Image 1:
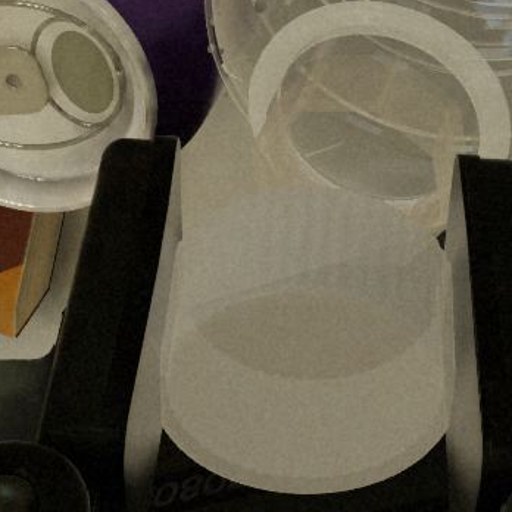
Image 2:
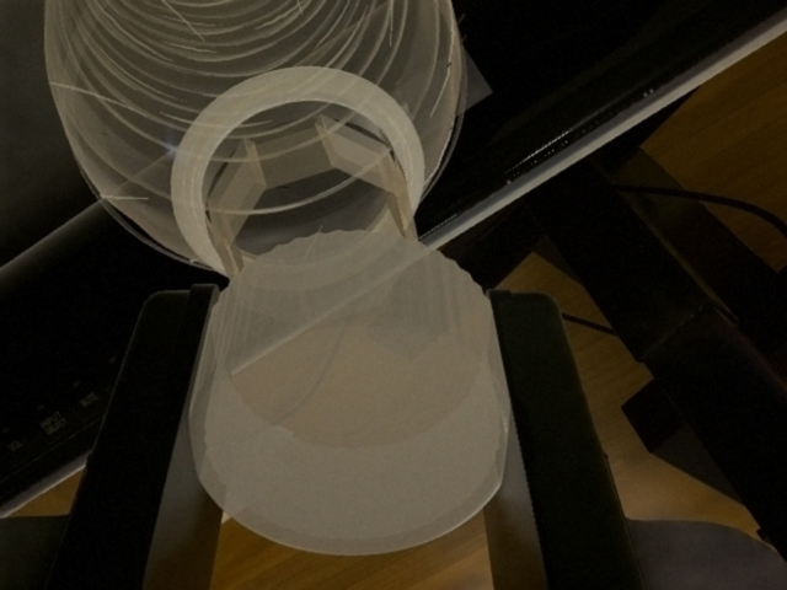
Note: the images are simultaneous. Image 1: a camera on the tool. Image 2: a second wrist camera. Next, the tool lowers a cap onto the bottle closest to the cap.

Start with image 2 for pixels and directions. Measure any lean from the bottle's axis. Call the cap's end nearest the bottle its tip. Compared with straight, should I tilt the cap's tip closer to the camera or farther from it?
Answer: Closer to the camera.
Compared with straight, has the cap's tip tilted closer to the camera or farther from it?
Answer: Farther from the camera.
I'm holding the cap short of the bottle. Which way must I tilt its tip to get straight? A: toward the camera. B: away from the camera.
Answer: A
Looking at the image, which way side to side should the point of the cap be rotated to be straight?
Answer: Left
